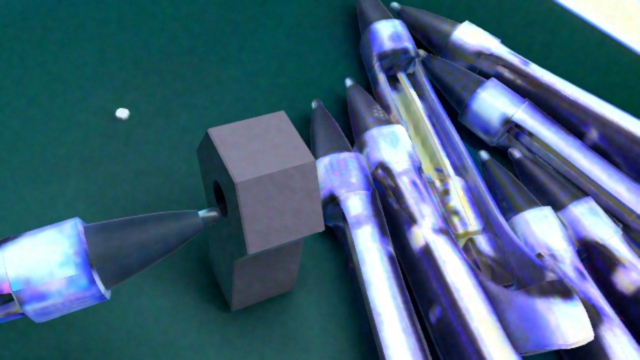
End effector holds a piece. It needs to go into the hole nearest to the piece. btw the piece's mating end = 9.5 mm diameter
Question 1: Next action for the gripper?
Swing the piece's rear end 5 deg up in the image and 8 deg toward the camera, pivoting on its leading end. Move the piece 3.5 mm up in the image and 6.8 mm away from the camera. Then slide it straight in.
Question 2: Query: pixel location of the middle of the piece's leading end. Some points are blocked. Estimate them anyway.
(220, 212)
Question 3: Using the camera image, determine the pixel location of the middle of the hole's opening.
(220, 198)
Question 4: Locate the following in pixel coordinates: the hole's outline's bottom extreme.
(226, 218)
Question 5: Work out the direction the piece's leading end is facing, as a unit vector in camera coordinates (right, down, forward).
[0.90, -0.36, 0.24]
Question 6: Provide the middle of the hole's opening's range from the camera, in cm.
17.7 cm
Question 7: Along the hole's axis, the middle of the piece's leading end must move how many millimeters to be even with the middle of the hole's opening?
2.6 mm
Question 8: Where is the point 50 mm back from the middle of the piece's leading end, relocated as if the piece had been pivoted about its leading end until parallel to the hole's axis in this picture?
(18, 272)
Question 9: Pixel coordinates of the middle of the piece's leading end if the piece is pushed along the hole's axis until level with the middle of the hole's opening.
(229, 209)
